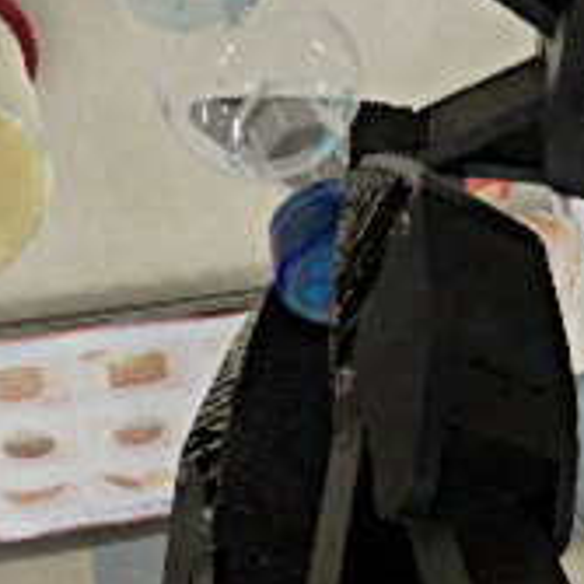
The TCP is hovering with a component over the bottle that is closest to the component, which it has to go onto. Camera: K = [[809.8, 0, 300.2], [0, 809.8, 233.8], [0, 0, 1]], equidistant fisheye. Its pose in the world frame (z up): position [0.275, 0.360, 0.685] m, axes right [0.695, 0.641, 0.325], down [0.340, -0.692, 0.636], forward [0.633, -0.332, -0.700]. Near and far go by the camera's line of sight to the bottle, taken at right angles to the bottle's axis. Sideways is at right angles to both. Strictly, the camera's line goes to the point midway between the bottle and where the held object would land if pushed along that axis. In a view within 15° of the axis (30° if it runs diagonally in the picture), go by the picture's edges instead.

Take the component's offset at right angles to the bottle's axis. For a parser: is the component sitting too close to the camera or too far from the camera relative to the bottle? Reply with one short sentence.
It is too close to the camera.
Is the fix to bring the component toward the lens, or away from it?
Away from the lens, 3.3 mm.
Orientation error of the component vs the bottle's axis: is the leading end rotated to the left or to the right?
Right
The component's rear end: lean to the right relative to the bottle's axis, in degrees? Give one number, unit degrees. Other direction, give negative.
-12.3
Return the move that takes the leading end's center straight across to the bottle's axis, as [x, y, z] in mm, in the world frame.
[3.9, 0.6, 0.0]
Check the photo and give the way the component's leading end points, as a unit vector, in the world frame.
[0.13, 0.17, -0.98]
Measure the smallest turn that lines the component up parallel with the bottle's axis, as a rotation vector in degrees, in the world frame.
[-10, 8, 0]
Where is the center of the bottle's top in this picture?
(306, 160)
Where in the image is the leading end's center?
(335, 228)
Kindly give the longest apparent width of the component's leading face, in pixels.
136 px
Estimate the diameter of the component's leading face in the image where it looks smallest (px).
96 px
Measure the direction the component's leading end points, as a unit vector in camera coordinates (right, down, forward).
[-0.11, -0.70, 0.71]
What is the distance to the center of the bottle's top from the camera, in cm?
20.8 cm
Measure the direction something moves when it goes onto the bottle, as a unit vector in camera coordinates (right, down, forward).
[-0.33, -0.64, 0.70]
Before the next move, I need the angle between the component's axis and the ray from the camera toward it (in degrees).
44.8°
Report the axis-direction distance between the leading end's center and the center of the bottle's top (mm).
29.1 mm
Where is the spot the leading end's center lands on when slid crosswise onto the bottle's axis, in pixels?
(348, 232)
